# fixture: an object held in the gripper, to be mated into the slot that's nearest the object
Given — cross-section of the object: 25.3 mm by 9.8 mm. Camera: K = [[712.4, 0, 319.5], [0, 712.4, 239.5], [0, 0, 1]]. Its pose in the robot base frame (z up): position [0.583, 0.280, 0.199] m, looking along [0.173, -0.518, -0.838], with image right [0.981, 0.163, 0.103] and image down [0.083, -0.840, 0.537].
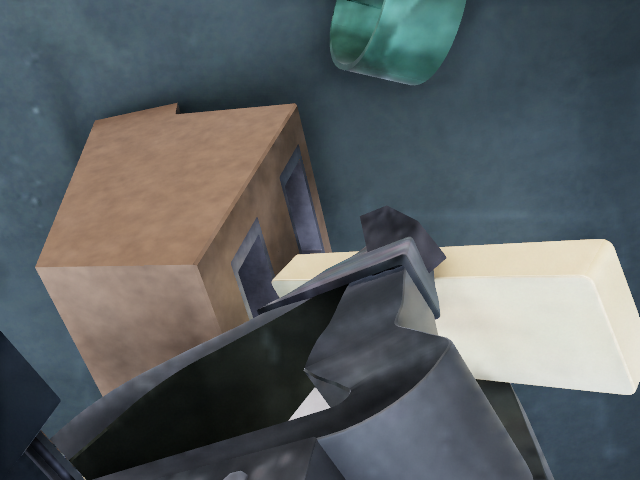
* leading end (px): (306, 309)
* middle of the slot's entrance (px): (265, 304)
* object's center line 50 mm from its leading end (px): (489, 314)
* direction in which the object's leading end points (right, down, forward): [-0.70, 0.05, 0.72]
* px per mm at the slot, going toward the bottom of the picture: 4.4
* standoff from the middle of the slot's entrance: 8 mm
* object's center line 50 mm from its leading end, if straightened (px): (525, 310)
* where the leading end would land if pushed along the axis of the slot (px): (276, 309)
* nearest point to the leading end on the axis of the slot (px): (295, 304)
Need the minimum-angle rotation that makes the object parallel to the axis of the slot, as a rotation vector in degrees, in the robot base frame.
[-2, 22, -16]
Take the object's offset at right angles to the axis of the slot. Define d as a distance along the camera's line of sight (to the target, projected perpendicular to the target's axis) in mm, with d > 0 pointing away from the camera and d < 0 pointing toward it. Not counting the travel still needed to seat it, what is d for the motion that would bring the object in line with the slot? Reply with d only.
-7
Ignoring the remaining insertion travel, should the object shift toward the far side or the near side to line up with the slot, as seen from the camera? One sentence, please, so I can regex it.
It should shift toward the near side.
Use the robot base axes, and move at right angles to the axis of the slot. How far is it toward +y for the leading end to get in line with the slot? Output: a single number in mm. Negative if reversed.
4
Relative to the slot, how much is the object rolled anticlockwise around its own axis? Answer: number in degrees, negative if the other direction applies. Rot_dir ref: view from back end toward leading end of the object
0
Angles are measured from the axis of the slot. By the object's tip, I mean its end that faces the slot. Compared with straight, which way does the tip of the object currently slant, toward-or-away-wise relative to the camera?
Away from the camera
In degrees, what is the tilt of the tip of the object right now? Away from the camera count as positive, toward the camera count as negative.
+27°
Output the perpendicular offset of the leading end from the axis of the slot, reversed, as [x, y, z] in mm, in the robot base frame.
[-3.5, 4.5, 4.4]
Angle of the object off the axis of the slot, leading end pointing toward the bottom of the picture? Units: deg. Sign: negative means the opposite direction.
-1
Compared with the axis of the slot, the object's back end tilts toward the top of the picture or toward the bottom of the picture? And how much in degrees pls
down, 1°
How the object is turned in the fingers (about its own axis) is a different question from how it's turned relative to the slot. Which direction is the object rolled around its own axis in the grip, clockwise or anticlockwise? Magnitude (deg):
clockwise, 1°
